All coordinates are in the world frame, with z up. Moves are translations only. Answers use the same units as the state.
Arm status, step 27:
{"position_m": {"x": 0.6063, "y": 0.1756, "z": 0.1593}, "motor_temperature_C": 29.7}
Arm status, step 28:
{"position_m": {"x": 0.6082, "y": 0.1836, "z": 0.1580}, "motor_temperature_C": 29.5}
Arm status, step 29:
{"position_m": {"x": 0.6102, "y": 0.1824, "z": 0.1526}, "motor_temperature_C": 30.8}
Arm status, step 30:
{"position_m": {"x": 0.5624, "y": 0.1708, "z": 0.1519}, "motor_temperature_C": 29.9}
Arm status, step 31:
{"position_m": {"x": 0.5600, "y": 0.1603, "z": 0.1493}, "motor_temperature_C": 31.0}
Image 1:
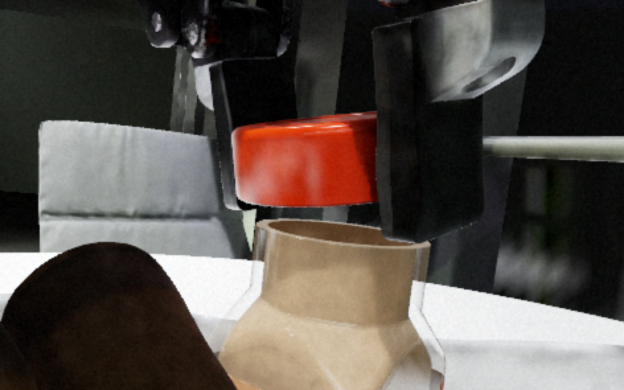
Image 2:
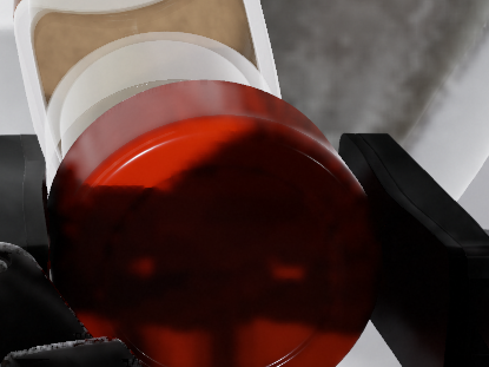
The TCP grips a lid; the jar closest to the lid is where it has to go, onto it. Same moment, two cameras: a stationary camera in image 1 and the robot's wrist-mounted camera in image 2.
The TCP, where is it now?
{"x": 0.5600, "y": 0.1603, "z": 0.1493}
